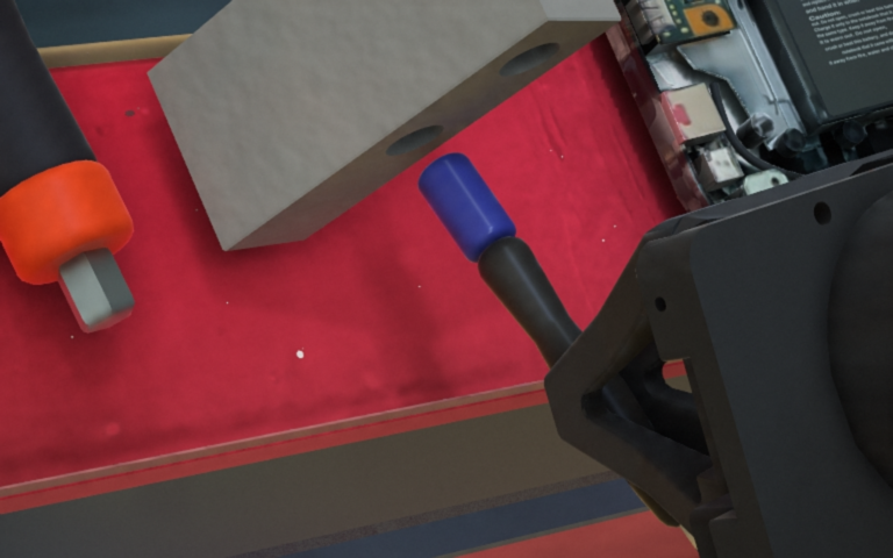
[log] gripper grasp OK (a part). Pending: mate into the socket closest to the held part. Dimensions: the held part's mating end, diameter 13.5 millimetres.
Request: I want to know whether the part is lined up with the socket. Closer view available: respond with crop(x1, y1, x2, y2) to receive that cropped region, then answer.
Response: crop(300, 110, 580, 390)
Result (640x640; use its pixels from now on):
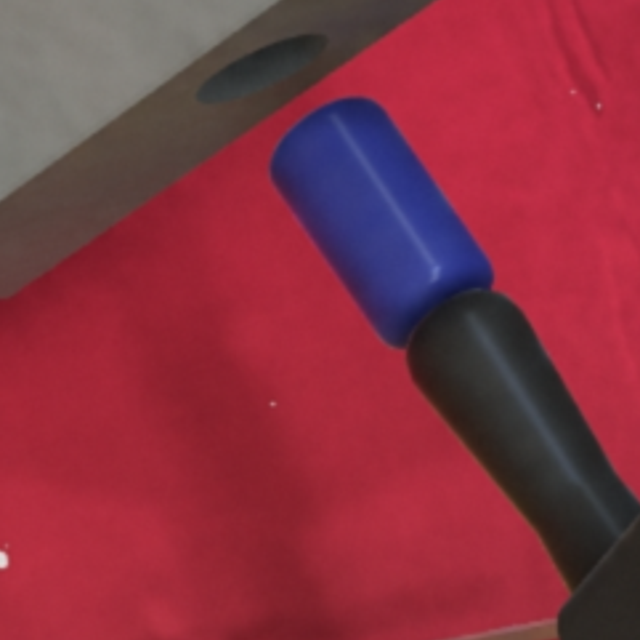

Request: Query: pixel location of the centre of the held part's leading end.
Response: (318, 133)

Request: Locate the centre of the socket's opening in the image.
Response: (262, 68)

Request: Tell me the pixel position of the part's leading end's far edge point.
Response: (332, 158)

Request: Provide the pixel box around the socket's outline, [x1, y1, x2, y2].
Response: [195, 33, 328, 103]

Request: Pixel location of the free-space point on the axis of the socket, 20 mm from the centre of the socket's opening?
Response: (344, 249)

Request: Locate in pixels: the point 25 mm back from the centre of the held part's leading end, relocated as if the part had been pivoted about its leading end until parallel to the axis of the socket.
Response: (421, 359)

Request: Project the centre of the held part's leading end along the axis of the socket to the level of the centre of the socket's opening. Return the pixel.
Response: (288, 68)

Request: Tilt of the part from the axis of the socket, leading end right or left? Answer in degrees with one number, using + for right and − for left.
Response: -10

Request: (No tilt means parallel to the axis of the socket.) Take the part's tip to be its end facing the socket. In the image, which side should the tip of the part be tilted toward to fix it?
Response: Right

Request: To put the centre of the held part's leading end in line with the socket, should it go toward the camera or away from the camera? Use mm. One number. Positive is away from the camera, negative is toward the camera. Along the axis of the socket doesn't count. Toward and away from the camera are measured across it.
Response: -4.0

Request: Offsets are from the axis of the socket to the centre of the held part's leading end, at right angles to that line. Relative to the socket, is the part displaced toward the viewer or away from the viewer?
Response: Away from the viewer

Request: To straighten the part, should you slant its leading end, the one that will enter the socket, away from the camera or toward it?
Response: toward

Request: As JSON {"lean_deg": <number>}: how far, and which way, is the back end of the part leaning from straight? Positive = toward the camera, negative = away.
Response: {"lean_deg": 12}
